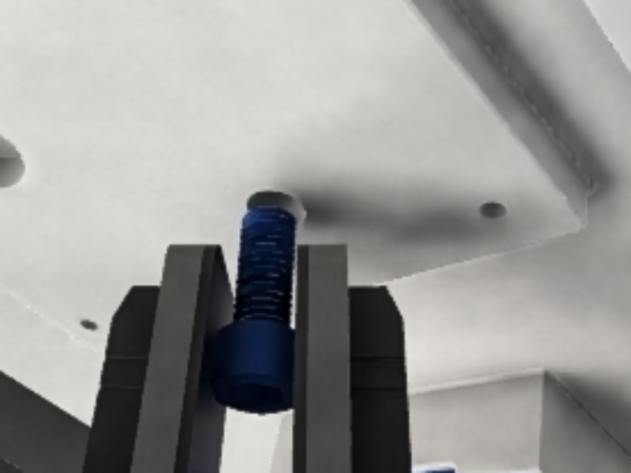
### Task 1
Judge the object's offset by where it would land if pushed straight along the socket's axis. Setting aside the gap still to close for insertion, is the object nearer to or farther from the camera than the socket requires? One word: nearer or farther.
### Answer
nearer
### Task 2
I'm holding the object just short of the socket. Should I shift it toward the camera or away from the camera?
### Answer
I should shift it away from the camera.
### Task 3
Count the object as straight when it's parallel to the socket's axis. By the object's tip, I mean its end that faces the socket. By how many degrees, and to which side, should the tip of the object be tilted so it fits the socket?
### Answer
9° to the right
